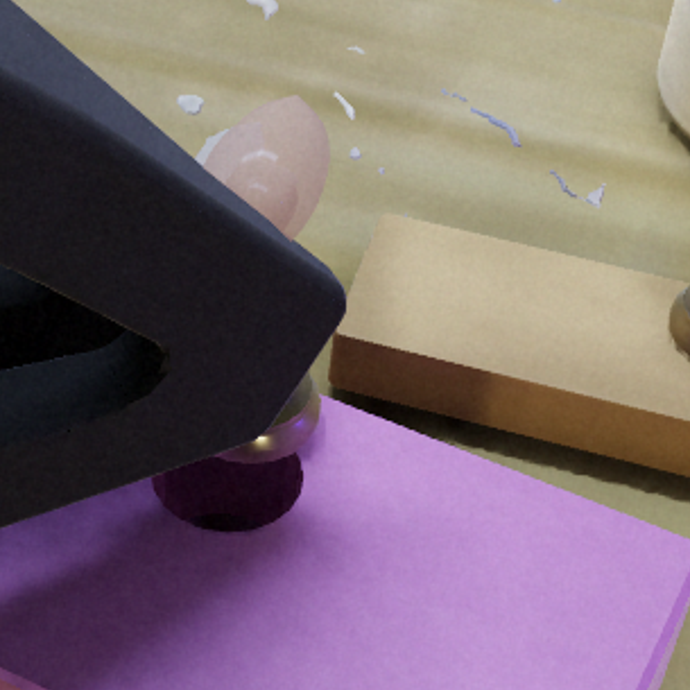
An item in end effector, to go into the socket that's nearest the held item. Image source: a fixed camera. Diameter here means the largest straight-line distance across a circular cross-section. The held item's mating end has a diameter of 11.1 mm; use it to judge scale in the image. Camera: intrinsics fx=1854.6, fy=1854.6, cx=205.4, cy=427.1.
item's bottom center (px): (249, 414)
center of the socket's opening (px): (227, 473)
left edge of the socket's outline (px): (150, 468)
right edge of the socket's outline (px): (304, 479)
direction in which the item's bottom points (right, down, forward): [-0.02, 0.68, 0.73]
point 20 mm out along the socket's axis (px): (239, 281)

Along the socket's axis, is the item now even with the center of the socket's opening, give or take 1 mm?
yes
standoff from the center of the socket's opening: 0.3 mm
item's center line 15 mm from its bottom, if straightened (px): (259, 273)
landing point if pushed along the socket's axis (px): (248, 416)

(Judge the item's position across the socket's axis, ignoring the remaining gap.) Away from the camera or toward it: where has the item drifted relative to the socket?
Away from it

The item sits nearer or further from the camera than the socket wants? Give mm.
Further, 6.3 mm.
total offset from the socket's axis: 6.4 mm
